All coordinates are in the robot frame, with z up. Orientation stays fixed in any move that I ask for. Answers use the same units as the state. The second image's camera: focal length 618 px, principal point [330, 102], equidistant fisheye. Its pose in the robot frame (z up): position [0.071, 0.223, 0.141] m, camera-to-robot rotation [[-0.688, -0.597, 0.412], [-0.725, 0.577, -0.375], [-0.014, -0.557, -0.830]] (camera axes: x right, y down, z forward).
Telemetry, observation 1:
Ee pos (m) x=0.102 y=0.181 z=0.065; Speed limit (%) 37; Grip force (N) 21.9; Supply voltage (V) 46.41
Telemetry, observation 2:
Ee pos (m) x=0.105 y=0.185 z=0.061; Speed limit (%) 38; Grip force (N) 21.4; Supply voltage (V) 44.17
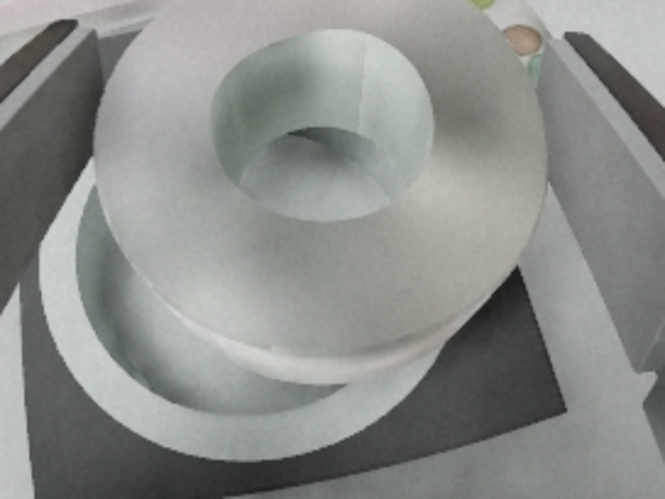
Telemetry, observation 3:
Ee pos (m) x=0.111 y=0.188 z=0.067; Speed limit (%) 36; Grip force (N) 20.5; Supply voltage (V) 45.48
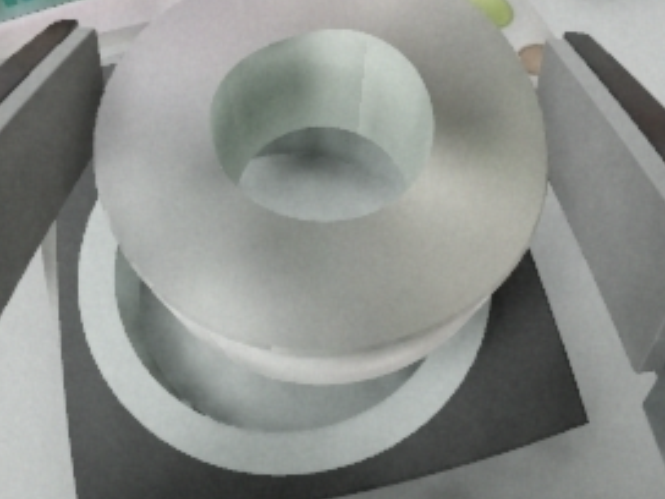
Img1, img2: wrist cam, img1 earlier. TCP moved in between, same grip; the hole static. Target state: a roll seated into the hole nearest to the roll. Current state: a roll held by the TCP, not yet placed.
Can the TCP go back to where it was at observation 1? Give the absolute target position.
x=0.102 y=0.181 z=0.065
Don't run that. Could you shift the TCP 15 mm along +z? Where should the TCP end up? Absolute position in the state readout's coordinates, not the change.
x=0.111 y=0.188 z=0.082
